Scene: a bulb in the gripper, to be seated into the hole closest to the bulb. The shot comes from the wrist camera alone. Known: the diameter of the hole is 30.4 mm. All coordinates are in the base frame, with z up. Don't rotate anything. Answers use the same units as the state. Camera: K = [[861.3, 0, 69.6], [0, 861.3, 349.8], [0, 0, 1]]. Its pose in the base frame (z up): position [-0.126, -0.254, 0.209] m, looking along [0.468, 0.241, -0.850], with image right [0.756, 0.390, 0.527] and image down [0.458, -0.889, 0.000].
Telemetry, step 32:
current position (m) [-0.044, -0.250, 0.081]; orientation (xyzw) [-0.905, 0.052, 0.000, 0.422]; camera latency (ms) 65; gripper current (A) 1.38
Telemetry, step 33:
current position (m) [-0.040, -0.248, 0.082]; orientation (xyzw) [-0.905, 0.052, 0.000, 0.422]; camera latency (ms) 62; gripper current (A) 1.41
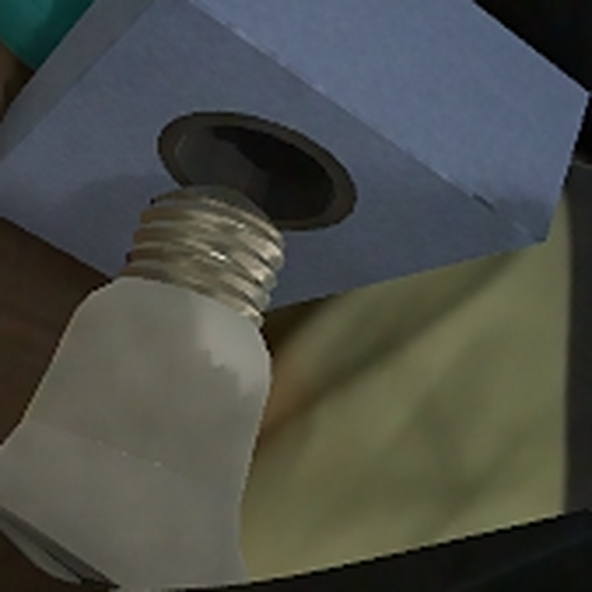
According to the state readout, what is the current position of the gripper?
[-0.040, -0.248, 0.082]
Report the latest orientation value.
[-0.905, 0.052, 0.000, 0.422]
